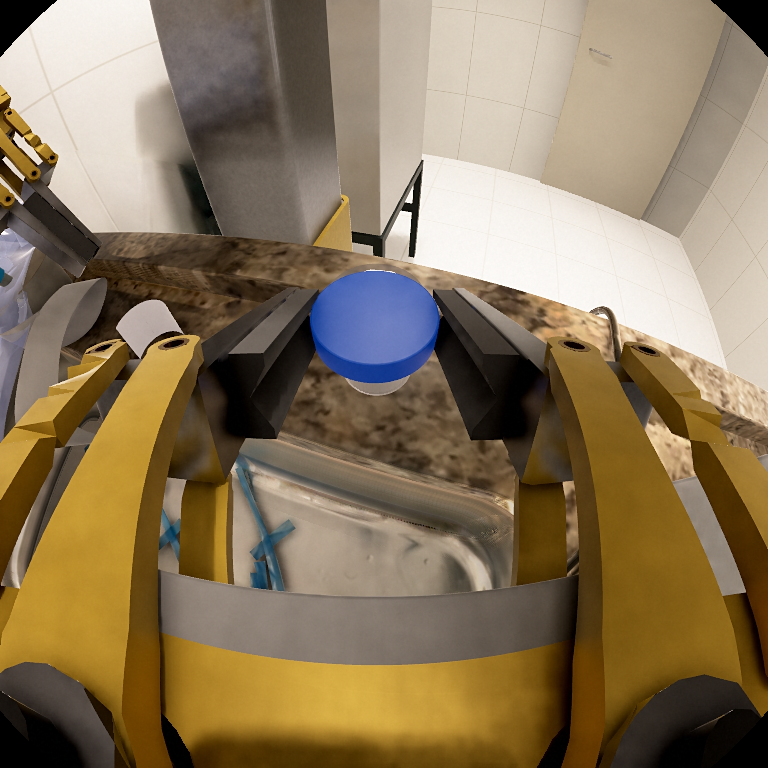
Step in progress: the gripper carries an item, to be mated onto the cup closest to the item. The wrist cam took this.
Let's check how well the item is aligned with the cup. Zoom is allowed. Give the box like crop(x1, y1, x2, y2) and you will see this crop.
crop(240, 210, 510, 480)
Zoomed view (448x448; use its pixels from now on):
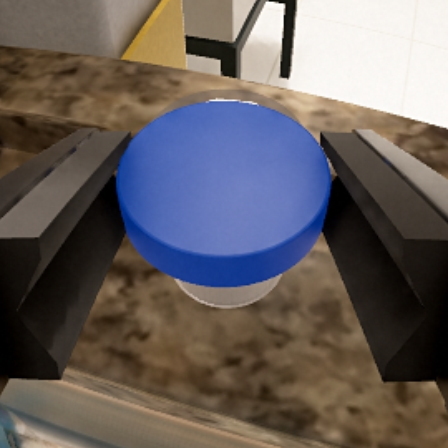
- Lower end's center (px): (223, 200)

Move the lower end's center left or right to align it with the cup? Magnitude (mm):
0.6 mm right

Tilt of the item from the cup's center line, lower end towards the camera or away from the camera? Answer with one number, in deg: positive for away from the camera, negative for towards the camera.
-3
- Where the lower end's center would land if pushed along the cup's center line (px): (224, 223)
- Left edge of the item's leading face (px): (122, 202)
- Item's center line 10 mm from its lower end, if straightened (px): (222, 171)

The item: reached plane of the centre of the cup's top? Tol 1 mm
No
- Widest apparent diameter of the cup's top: 150 px
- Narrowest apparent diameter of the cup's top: 110 px
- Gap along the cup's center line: 9.1 mm

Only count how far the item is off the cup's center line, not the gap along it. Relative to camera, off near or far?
Near
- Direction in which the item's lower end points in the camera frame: [-0.02, 0.52, 0.85]
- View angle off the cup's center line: 42°
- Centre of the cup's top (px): (224, 149)
